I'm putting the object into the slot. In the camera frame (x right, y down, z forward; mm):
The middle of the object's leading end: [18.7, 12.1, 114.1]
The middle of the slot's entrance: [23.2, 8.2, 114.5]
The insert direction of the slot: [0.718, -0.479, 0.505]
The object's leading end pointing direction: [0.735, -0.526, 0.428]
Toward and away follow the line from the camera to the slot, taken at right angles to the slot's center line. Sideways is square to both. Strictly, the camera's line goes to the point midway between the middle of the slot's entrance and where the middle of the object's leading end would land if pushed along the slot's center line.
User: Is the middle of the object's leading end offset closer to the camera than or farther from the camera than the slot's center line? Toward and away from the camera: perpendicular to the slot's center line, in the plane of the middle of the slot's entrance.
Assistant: farther
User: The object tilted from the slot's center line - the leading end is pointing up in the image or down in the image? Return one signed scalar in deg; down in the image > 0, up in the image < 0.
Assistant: -1
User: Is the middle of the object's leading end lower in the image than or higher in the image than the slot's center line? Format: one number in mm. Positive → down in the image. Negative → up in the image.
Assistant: +0.2
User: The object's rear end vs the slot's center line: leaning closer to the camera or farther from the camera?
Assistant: farther
